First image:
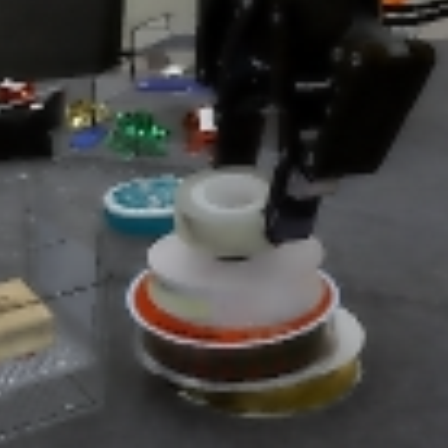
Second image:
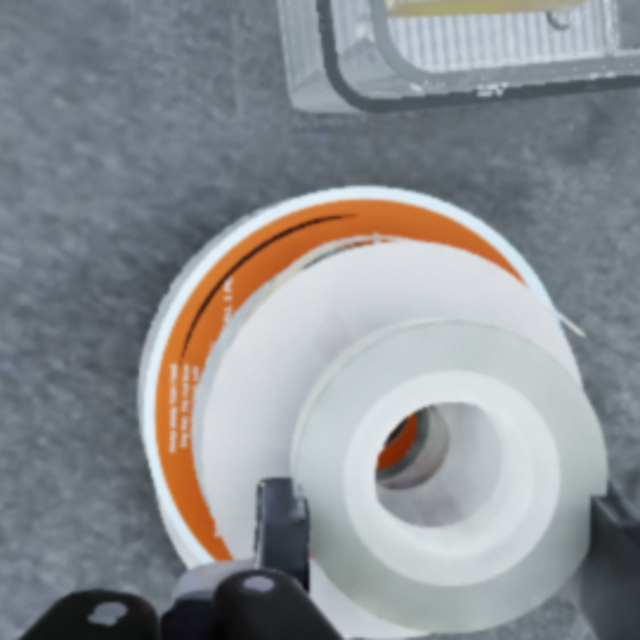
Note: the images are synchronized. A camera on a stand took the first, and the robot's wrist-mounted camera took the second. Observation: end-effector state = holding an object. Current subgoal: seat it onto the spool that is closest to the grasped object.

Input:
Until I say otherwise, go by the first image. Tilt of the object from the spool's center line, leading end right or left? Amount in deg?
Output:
left, 2 deg
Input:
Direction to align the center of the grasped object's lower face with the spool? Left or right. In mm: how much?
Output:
0 mm
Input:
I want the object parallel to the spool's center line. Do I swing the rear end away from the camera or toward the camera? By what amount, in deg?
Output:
away, 12 deg
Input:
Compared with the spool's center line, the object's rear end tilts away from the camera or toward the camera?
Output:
toward
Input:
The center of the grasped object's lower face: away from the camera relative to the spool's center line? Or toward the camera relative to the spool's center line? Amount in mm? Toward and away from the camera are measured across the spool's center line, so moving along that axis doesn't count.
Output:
0 mm
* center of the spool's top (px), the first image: (232, 252)
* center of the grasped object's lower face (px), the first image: (231, 225)
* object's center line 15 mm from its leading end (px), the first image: (231, 199)
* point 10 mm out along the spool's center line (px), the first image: (232, 233)
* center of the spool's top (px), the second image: (404, 443)
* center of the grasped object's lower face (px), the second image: (431, 459)
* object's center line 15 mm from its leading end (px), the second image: (446, 475)
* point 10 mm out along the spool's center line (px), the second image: (421, 454)
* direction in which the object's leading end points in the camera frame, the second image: [-0.03, -0.02, 1.00]
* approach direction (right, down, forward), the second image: [-0.23, -0.08, 0.97]
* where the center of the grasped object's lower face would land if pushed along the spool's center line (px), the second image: (406, 443)
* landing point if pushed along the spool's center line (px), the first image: (232, 252)
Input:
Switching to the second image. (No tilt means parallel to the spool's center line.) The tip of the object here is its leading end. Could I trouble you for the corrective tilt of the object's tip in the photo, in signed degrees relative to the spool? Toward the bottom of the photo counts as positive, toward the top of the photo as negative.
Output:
-3°
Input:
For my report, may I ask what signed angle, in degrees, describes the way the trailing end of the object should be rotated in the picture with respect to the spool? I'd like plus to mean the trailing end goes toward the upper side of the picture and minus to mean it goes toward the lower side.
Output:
-3°
